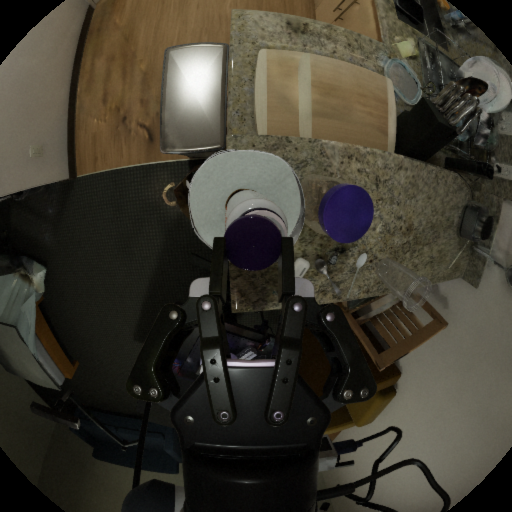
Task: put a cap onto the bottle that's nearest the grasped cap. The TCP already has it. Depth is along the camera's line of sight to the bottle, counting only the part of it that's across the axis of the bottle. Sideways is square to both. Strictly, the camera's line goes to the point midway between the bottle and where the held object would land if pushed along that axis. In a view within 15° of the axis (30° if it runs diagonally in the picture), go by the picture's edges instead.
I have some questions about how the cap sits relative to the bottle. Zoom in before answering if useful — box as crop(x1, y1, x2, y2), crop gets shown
crop(180, 180, 300, 300)
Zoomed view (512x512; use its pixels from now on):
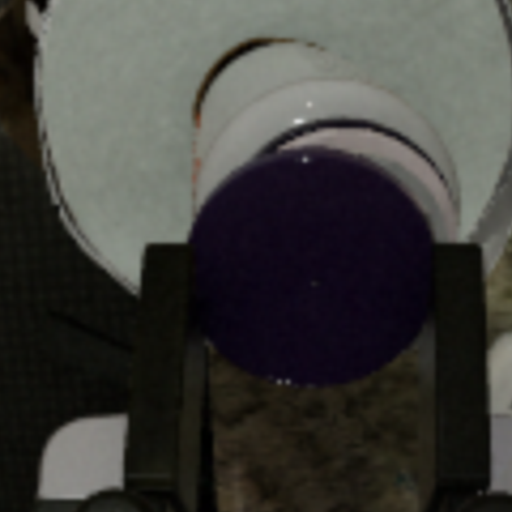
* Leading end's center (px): x=311, y=265
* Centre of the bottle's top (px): x=349, y=253
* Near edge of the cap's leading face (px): x=261, y=154
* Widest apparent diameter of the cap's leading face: 250 px
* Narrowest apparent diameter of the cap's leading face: 228 px
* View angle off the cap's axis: 24 degrees
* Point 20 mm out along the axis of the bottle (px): x=373, y=301
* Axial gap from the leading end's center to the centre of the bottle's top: 4.9 mm
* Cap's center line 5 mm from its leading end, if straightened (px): x=315, y=277
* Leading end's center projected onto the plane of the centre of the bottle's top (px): x=307, y=255
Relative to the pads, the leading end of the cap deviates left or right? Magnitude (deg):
Hard to tell from this view: probably between 10 degrees left and 21 degrees right. I'd look again from closer, or from another side.
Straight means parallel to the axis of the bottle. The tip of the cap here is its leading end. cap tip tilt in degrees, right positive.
8
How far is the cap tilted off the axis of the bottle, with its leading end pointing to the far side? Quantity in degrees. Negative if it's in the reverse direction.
-1
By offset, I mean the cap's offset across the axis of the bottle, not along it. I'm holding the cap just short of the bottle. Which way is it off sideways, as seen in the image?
Left.
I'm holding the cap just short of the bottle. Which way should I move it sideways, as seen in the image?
Right.
